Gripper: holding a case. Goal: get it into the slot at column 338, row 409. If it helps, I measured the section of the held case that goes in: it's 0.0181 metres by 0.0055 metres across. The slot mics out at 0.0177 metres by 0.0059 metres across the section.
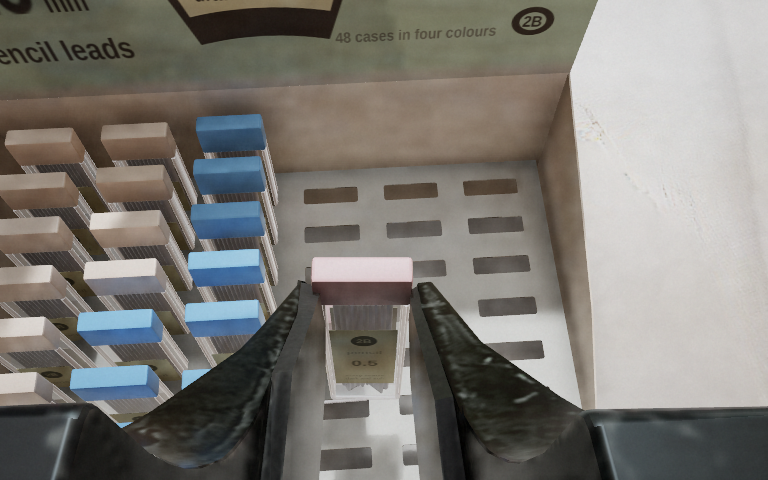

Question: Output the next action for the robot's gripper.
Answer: Turn the case 3.2° counterclockwise, as seen from its upper end. Move the case 8 mm left. Then slide it straight in.
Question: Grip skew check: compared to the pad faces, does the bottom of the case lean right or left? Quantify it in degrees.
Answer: 0.1° left
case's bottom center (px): x=365, y=390
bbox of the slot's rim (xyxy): [307, 397, 369, 420]
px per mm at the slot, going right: 3.5
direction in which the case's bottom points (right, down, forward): [-0.01, 0.47, 0.88]
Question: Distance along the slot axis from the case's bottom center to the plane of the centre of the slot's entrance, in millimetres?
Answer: Can't tell exactly from nearly end-on: roughly 8 to 31 mm. A side view would help.
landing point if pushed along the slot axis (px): x=366, y=408
